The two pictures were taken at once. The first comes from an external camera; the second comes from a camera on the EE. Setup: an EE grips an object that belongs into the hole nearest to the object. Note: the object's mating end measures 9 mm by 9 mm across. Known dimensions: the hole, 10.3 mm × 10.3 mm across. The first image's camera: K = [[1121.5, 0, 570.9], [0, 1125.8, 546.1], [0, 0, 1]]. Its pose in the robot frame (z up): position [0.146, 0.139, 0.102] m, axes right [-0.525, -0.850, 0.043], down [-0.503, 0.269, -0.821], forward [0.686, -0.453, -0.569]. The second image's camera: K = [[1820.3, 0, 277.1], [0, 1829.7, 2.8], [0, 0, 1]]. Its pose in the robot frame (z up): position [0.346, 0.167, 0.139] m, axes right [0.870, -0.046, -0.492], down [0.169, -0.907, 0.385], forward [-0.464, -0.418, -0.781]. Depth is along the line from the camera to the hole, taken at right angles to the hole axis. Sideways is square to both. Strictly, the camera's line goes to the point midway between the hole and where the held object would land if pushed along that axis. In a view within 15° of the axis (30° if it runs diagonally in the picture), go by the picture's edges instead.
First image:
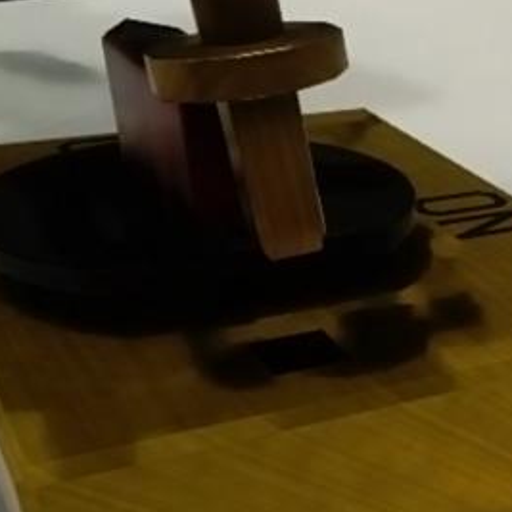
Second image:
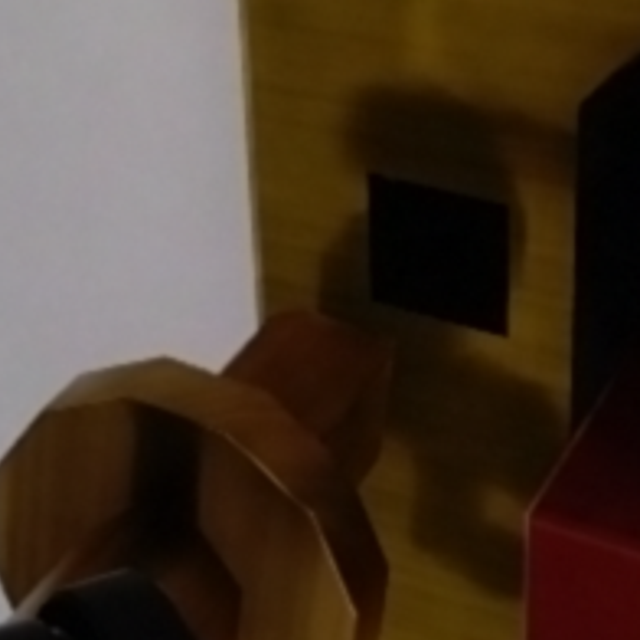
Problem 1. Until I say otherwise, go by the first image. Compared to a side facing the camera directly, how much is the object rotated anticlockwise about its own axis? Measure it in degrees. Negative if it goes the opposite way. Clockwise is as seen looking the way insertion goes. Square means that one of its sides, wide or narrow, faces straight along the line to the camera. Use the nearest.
10
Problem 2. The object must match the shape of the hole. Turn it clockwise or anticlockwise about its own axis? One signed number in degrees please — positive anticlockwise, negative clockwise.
6
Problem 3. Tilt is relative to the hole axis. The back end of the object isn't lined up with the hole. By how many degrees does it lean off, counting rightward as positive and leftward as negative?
-7°
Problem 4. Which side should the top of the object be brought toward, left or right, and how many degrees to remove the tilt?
Right, 7°
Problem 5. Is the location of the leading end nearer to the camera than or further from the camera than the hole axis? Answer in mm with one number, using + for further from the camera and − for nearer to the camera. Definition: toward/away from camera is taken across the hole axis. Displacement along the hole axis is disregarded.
-0.1
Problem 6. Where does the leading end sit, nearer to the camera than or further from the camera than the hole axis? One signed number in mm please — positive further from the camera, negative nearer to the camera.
-0.1
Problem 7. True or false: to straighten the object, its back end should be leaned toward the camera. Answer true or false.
true
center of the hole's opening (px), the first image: [298, 351]
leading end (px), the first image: [290, 249]
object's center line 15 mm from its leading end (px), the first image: [265, 137]
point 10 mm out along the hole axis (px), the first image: [292, 286]
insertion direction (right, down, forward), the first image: [-0.04, 0.82, 0.57]
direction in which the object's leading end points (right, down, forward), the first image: [0.08, 0.83, 0.55]
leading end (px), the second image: [343, 364]
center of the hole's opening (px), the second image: [437, 254]
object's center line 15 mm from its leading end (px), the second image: [251, 477]
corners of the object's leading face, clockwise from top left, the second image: [297, 299], [402, 333], [389, 430], [286, 395]
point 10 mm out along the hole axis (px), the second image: [379, 322]
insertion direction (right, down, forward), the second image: [0.49, -0.38, 0.78]
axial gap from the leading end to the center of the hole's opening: 15.4 mm
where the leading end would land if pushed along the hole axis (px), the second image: [435, 257]
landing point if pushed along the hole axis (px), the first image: [301, 351]
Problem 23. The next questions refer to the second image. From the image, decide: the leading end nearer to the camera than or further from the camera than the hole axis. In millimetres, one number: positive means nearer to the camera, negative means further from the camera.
-0.3
